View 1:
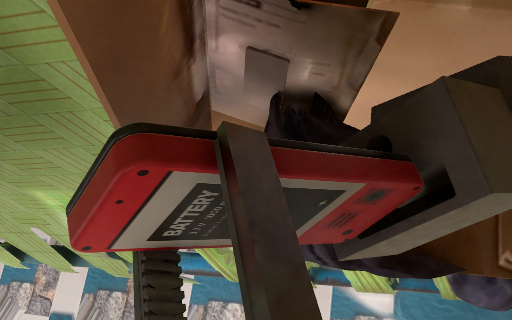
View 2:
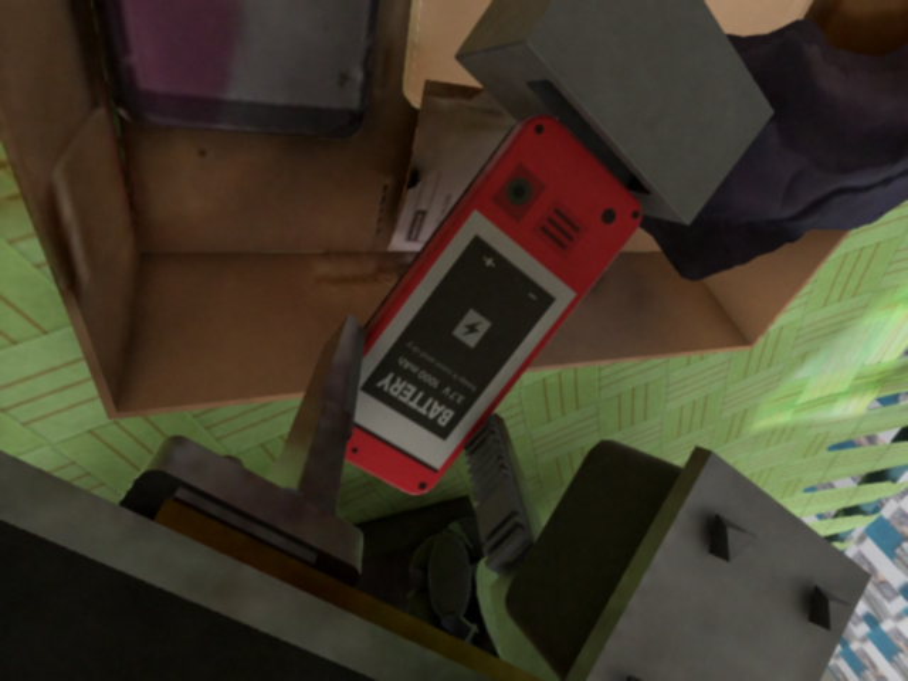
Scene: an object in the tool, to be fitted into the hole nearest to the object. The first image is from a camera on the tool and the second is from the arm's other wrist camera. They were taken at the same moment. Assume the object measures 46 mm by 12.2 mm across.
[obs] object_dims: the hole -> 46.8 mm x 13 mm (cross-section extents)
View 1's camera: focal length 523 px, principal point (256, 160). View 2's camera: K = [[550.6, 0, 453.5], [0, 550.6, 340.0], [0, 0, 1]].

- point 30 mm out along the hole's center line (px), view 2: (525, 230)
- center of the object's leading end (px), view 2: (590, 160)
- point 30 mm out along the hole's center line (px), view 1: (342, 204)
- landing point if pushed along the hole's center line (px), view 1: (384, 201)
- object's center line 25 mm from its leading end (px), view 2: (536, 231)
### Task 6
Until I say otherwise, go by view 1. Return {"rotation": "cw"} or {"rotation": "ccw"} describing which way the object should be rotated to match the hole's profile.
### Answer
{"rotation": "cw"}
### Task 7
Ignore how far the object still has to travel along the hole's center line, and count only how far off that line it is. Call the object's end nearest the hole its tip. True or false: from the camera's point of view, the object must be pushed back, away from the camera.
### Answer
False
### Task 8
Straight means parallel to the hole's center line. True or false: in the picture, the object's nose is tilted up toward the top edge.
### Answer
False
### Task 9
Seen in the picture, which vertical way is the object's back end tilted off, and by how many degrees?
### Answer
Up, 2°
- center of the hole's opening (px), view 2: (590, 140)
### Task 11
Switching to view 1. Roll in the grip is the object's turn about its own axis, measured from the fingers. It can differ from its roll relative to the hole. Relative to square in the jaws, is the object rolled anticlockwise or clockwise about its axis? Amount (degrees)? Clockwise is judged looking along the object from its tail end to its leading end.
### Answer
clockwise, 3°
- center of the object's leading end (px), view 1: (380, 201)
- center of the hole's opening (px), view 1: (397, 203)
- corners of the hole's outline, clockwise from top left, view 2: (523, 81), (548, 79), (652, 195), (623, 189)
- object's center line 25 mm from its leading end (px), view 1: (334, 200)
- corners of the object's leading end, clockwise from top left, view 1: (339, 214), (412, 158), (427, 187), (351, 240)
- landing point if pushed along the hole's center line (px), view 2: (596, 152)
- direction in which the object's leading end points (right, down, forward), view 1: [0.79, 0.07, 0.61]
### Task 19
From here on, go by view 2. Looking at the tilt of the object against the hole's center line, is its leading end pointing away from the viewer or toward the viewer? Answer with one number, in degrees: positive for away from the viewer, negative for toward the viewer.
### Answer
-1
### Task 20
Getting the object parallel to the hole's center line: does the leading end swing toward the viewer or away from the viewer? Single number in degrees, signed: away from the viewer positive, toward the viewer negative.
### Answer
+1
